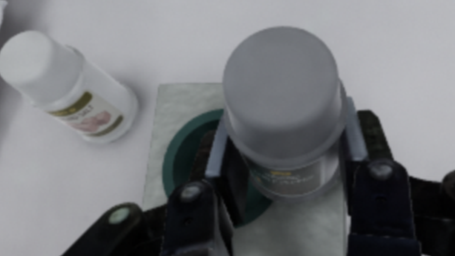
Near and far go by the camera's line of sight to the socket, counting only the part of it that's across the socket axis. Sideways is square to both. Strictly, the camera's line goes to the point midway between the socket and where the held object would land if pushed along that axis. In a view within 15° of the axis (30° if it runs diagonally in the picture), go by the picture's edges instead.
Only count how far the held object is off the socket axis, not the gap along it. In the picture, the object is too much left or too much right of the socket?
Too much right
